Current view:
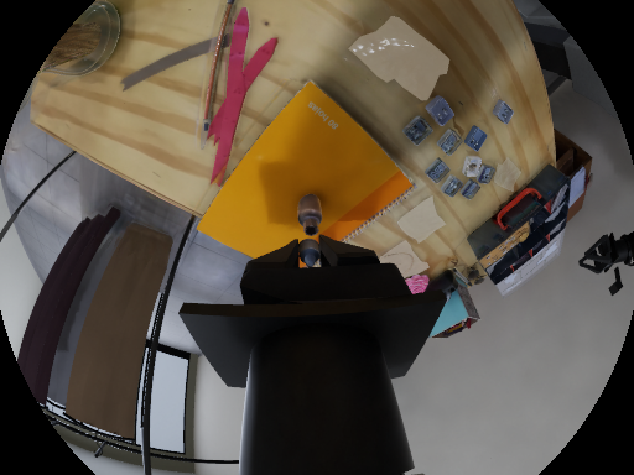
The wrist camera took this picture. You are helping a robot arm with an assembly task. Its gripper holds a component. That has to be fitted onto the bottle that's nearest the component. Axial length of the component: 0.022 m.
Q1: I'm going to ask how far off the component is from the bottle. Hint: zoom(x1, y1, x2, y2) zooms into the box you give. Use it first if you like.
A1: zoom(230, 190, 360, 320)
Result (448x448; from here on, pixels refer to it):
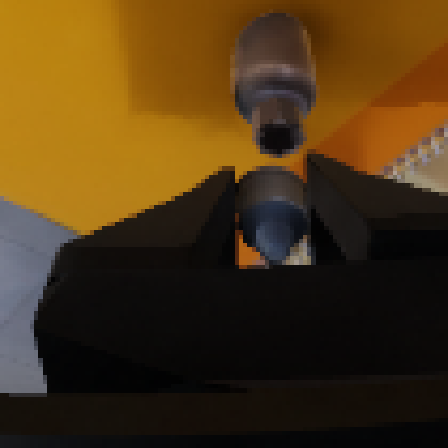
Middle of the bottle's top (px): (279, 139)
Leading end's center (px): (269, 194)
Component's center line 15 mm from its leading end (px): (273, 234)
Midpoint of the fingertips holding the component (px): (270, 184)
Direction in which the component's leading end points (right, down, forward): [-0.08, -0.55, 0.83]
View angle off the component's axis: 36°
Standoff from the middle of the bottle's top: 15.0 mm
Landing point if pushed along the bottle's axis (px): (265, 148)
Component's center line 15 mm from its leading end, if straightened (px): (274, 245)
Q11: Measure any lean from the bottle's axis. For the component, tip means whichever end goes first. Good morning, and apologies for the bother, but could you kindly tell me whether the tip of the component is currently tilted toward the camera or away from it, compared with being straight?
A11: Away
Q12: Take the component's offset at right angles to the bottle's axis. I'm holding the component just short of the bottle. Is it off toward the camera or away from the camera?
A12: It's off away from the camera.
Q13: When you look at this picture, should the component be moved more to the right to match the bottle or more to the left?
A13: right
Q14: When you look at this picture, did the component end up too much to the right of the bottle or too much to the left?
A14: left
